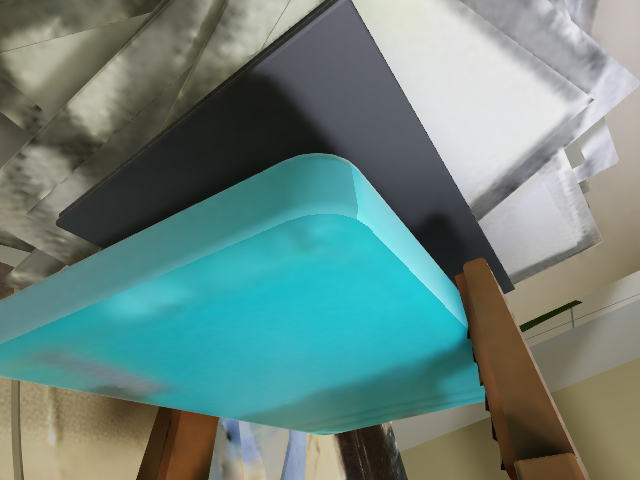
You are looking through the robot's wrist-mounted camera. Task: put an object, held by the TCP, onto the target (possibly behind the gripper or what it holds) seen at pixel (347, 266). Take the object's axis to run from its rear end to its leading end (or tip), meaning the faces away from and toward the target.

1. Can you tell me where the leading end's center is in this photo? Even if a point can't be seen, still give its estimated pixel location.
(318, 333)
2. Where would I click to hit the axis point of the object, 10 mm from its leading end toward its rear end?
(322, 377)
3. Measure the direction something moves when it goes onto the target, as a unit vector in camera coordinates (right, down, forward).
[-0.21, -0.75, 0.63]
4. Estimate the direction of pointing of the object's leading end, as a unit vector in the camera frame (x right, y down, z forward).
[-0.09, -0.83, 0.56]
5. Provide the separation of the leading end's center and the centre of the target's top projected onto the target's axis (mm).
17.5 mm
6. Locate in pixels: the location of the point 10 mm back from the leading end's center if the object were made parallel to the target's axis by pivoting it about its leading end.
(327, 374)
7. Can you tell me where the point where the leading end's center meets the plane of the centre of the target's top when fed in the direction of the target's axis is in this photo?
(304, 273)
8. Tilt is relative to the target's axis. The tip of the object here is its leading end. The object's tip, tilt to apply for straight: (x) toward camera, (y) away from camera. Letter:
y
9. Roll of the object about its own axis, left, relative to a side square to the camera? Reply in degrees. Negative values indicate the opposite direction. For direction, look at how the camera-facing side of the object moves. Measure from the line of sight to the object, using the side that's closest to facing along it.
31
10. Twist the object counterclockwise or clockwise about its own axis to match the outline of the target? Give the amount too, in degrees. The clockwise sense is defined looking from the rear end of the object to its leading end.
0 degrees
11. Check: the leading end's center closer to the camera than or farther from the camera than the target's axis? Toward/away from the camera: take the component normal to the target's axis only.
Closer
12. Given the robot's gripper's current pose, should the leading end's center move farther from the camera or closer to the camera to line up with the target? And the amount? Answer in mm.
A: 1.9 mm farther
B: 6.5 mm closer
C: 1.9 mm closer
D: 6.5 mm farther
A
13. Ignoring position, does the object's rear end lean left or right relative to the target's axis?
Left
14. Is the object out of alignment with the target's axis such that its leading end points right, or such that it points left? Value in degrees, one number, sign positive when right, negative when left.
8
